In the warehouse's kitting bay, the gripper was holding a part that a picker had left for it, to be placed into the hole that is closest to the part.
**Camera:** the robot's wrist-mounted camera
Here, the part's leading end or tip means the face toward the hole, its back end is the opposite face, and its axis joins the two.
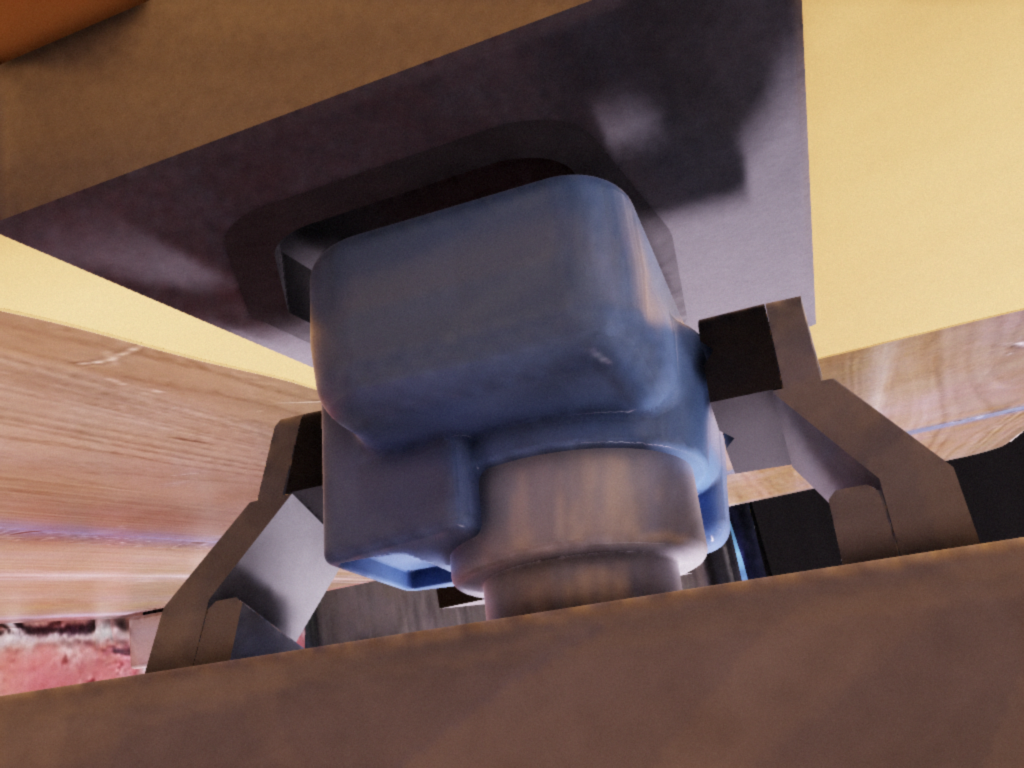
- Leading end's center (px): [527, 337]
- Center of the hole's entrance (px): [486, 297]
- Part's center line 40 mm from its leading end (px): [556, 585]
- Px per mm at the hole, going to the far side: 2.1
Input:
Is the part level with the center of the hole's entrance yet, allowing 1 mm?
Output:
No
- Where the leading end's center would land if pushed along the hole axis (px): [514, 268]
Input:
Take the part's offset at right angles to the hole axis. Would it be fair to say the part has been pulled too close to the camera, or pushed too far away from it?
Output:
pulled
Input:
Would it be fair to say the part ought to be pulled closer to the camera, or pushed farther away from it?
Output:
pushed
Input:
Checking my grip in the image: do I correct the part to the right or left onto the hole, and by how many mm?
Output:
Left, 5.6 mm
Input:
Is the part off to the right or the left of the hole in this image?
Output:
The right
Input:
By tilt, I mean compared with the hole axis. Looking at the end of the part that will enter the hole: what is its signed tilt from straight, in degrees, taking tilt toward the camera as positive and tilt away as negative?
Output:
-8°
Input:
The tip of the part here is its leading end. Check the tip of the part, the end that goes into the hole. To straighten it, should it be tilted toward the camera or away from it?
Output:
Toward the camera
